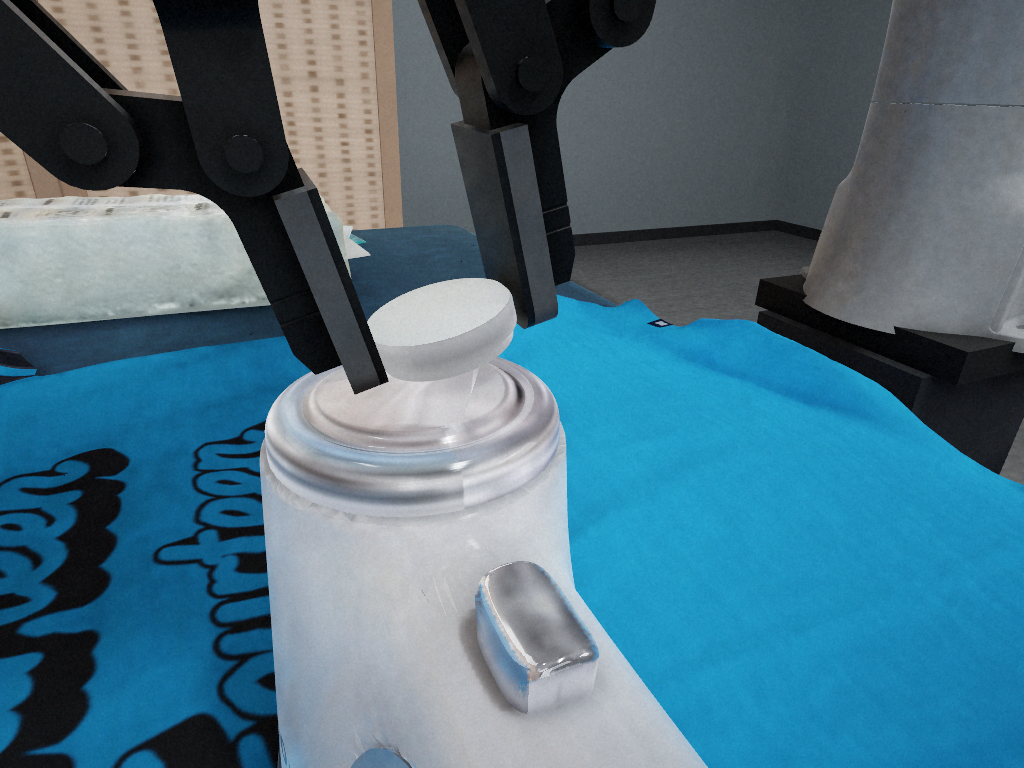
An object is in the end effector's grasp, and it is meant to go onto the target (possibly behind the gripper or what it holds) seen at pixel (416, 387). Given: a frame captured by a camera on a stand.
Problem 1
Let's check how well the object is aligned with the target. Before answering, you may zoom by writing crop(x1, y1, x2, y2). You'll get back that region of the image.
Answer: crop(180, 70, 700, 590)
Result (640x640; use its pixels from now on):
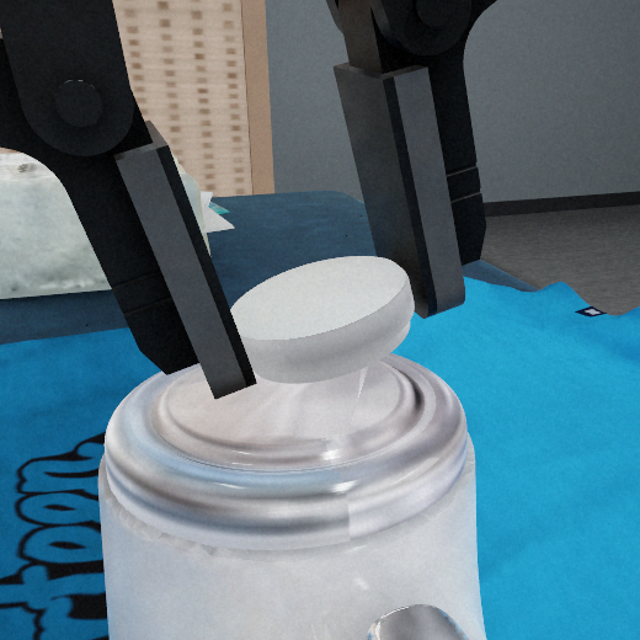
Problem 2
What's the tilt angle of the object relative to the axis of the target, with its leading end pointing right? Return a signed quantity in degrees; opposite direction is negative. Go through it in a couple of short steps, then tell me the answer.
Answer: Leading end at [330, 339]
10 mm back along its center line: [313, 284]
If it were straight, that would be at [328, 281]
The difference has a component of 15.3 px left
At about 6.3 px/mm, that's 15.3 / 6.3 = 2.4 mm
Its back end leans asin(2.4 / 10) = 14° that way, so its leading end points right
Answer: 14
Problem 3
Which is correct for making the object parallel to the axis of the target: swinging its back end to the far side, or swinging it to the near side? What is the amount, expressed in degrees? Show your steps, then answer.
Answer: If it were straight, the object would be seen about 68° from end-on
It's seen about 65° from end-on
Its back end leans 68 - 65 = 3° to the near side, so its leading end points to the far side
Answer: 3° to the far side
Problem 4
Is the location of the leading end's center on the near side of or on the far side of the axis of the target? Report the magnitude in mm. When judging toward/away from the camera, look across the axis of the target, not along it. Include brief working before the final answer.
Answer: Leading end at [330, 339], target at [290, 390]
Gap along the axis ≈ 4.6 mm
Pushed straight on, it lands at [330, 364]
Its miss has a component of 24.7 px to the far side
Scale that way ≈ 2.55 px/mm
Offset = 24.7 / 2.55 = 9.7 mm
Answer: 9.7 mm to the far side
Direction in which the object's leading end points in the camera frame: [0.21, 0.84, 0.50]
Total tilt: 15°
